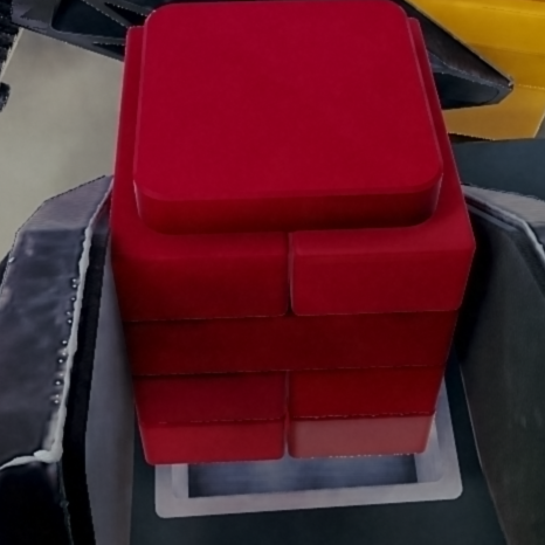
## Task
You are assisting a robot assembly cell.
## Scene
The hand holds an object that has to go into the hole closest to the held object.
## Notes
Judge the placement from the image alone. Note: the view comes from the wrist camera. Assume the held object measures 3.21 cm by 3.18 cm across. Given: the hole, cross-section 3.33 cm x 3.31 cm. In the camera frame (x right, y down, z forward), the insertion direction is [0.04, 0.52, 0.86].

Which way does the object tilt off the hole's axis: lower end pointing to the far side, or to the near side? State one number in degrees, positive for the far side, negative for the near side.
-15
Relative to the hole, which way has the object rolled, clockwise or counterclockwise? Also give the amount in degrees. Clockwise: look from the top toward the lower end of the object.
Clockwise, 1 deg
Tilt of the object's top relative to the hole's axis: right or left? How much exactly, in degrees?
Right, 1 deg
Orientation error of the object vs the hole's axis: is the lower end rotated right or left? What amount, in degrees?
Left, 1 deg
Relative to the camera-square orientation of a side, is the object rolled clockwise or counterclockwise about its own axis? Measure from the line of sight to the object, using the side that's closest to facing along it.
Counterclockwise
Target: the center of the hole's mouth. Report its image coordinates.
(296, 356)
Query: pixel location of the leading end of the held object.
(278, 339)
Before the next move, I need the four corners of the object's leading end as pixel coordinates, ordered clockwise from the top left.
(155, 243), (388, 234), (427, 455), (145, 466)
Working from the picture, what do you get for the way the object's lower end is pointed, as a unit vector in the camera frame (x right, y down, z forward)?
[0.01, 0.72, 0.69]
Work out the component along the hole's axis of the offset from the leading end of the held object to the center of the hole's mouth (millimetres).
7 mm
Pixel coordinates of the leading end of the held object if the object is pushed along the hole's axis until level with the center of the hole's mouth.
(279, 355)
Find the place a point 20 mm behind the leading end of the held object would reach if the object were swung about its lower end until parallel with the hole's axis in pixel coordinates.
(277, 282)
